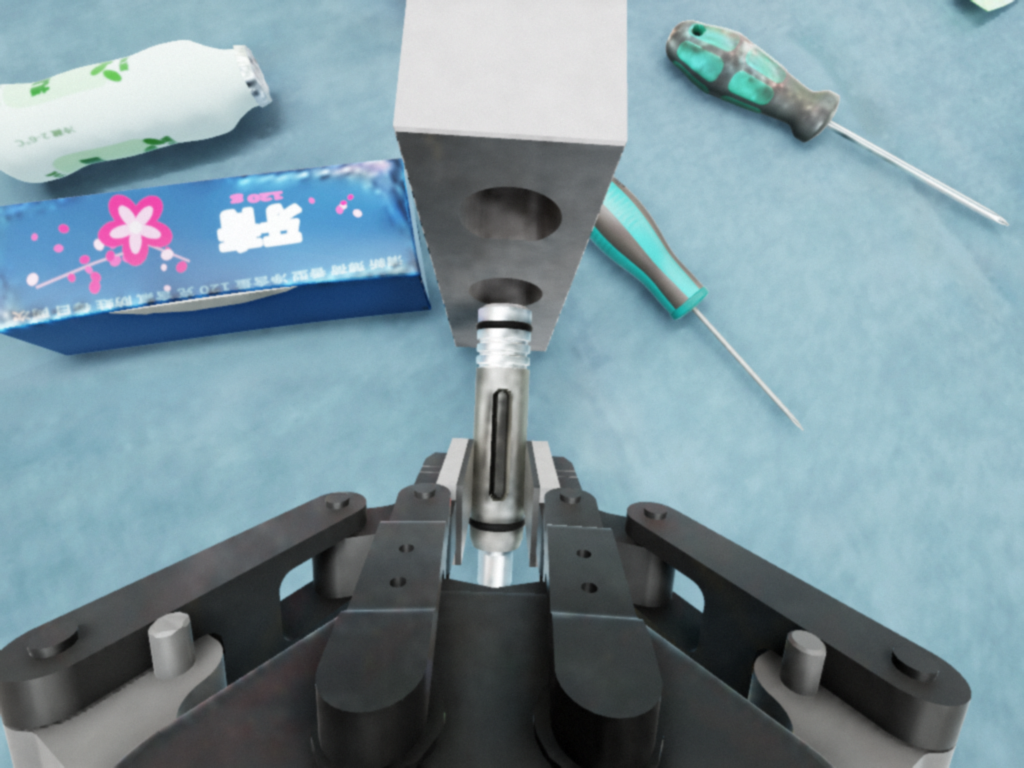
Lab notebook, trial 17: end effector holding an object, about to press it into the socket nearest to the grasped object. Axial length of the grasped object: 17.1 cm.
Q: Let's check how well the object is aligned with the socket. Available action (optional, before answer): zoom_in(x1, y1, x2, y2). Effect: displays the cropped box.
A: zoom_in(350, 160, 670, 480)
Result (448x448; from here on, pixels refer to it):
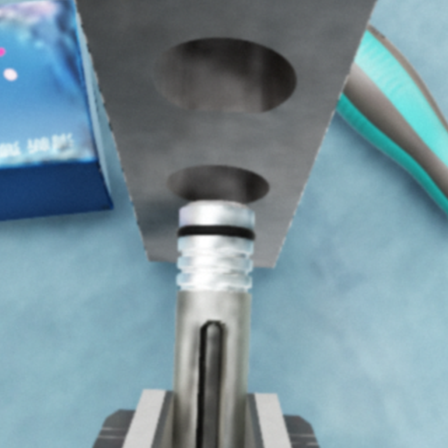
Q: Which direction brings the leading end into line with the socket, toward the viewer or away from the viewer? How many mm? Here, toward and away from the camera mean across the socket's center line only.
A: 4.0 mm toward
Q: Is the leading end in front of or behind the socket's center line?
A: behind
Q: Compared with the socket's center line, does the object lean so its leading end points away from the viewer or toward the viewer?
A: toward
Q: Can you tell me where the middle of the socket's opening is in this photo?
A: (218, 186)
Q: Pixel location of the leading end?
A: (217, 205)
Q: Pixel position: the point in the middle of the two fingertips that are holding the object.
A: (208, 444)
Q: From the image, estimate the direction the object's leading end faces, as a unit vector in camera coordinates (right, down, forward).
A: [0.04, -1.00, 0.02]
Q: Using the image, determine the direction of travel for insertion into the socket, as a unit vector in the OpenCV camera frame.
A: [0.05, -0.98, 0.20]
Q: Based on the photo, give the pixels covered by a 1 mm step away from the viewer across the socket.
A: 1.7
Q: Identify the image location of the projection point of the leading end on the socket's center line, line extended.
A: (217, 199)
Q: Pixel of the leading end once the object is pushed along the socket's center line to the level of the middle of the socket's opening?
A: (218, 193)
